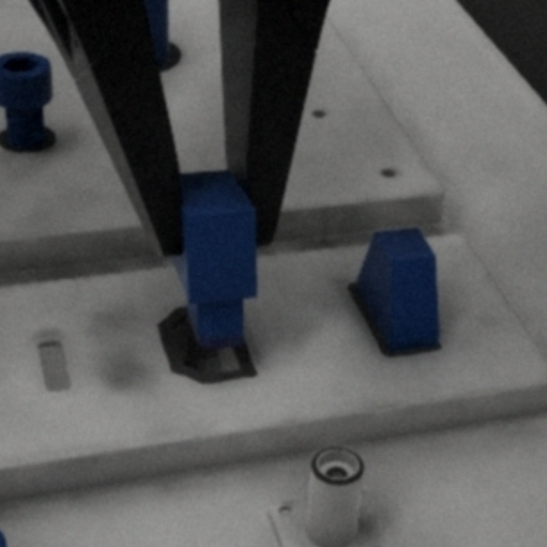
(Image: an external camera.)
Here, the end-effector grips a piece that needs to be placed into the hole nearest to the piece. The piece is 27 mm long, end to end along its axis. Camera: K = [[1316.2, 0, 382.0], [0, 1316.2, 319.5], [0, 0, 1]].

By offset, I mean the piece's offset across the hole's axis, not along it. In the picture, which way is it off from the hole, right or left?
right
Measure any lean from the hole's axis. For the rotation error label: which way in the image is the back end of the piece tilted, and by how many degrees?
Left, 2°
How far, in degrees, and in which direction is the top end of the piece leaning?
2° to the left
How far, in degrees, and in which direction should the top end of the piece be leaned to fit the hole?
2° to the right
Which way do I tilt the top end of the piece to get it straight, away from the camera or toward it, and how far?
Toward the camera, 12 degrees
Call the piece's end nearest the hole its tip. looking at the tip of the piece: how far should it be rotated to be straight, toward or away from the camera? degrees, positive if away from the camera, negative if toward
+12°
